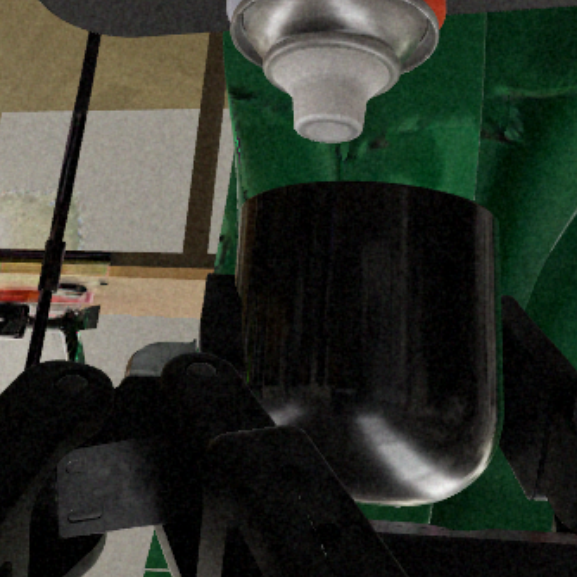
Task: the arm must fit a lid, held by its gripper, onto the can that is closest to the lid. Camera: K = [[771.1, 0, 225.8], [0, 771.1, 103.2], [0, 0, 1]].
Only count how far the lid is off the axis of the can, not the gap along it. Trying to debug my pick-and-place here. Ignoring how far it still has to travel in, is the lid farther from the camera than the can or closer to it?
Closer

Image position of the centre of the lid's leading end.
(365, 221)

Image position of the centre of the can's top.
(327, 131)

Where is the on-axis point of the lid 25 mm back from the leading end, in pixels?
(362, 343)

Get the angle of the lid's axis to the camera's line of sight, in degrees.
74

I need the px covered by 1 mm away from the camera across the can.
1.7

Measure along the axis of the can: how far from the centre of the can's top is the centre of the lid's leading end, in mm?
21 mm

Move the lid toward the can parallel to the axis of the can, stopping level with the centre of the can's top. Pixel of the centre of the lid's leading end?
(368, 128)
